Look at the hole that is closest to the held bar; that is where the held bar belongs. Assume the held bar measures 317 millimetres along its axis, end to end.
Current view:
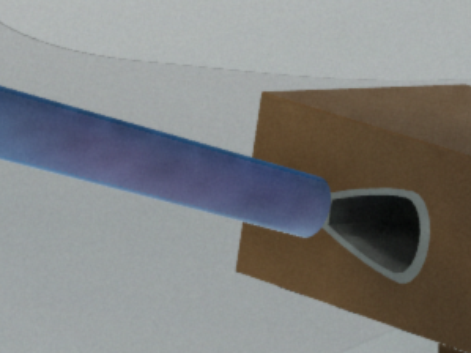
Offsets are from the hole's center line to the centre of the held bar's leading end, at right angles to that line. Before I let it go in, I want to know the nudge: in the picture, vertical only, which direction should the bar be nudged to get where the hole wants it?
Down
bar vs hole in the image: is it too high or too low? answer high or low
high
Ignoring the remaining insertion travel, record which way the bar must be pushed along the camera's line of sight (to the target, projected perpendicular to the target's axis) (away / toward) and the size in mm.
Away, 2 mm
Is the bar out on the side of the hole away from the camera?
No
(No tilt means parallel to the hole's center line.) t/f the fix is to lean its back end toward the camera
false
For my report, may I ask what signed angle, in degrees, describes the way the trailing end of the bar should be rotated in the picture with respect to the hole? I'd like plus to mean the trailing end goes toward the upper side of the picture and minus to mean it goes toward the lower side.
-11°
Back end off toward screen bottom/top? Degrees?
Toward screen top, 11°
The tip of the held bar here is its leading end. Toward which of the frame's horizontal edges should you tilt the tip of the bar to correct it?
Toward the top edge
